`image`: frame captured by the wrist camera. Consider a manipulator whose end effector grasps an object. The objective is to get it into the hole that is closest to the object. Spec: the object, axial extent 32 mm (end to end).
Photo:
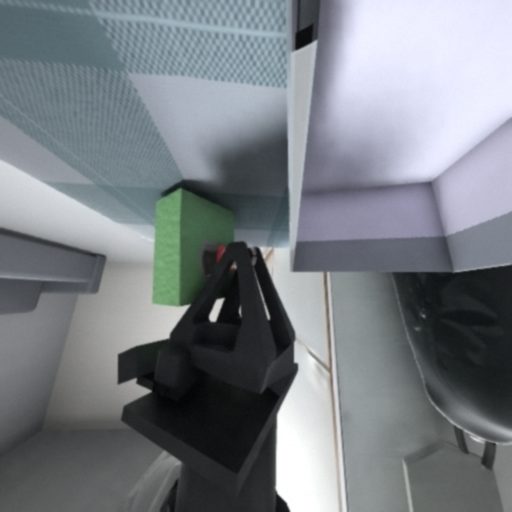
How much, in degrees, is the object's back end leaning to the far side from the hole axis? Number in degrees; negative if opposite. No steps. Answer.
-0.3
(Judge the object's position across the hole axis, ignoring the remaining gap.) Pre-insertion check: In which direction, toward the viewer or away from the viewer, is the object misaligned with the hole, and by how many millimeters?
Away from the viewer, 6.2 mm
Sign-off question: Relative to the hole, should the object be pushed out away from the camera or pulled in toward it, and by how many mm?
In toward the camera, 6.2 mm
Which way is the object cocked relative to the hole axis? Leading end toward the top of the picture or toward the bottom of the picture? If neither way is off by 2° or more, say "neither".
neither
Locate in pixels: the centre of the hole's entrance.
[214, 260]
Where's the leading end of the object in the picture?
[224, 259]
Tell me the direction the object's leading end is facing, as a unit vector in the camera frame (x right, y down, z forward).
[-0.83, 0.10, 0.54]
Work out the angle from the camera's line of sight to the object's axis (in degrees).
46.1
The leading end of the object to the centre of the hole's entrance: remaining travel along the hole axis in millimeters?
6.2 mm
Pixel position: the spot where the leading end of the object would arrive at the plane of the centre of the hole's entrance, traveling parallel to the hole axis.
[219, 259]
